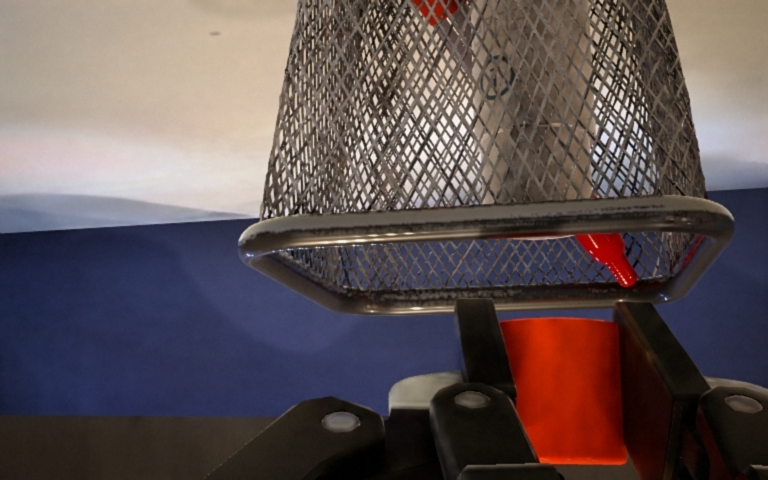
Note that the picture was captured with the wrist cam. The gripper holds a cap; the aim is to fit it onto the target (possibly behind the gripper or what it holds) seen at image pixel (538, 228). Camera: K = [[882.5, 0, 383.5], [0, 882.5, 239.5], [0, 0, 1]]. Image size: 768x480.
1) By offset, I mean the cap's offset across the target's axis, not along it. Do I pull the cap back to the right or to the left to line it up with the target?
left
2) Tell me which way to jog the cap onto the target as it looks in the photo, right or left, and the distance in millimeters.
Left, 1.2 millimeters
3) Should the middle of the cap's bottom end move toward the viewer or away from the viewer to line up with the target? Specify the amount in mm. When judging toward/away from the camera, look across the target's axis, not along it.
16.9 mm away
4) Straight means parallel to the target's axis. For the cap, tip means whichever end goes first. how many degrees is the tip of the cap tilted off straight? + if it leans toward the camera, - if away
-1.9°
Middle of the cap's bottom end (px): (548, 328)
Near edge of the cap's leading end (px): (548, 317)
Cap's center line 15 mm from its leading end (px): (551, 407)
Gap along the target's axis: 23.5 mm
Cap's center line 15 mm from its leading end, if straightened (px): (552, 407)
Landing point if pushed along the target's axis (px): (543, 209)
